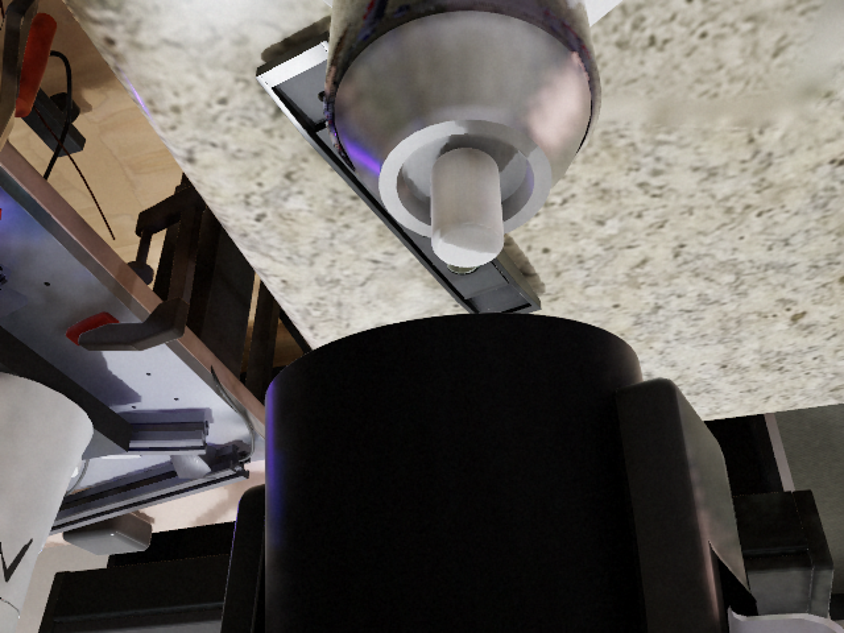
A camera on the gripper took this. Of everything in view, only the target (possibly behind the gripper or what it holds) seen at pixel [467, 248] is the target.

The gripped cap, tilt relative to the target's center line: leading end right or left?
Left
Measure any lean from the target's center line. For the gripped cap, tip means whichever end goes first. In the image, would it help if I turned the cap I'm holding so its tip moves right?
Yes
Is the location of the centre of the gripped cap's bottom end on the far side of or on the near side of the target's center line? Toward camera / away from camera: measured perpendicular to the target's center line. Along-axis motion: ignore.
Near side
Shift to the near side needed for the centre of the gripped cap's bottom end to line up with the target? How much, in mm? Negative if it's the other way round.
-4.5
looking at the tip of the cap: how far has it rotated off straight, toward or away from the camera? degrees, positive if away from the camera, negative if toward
-9°
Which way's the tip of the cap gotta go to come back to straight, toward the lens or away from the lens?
Away
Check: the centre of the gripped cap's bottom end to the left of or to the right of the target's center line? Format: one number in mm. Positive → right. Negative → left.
-3.0
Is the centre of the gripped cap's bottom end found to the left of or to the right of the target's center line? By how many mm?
Left, 3.0 mm
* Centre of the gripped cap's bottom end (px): [452, 394]
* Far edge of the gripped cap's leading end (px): [454, 450]
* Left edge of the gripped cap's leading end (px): [269, 413]
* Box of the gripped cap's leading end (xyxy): [265, 310, 639, 452]
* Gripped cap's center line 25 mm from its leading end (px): [472, 580]
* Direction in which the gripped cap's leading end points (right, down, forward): [-0.09, -0.89, 0.44]
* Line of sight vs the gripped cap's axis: 69°
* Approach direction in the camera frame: [0.00, -0.82, 0.58]
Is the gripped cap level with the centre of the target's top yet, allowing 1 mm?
No
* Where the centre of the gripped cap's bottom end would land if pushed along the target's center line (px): [448, 230]
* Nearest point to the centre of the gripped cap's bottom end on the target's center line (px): [474, 410]
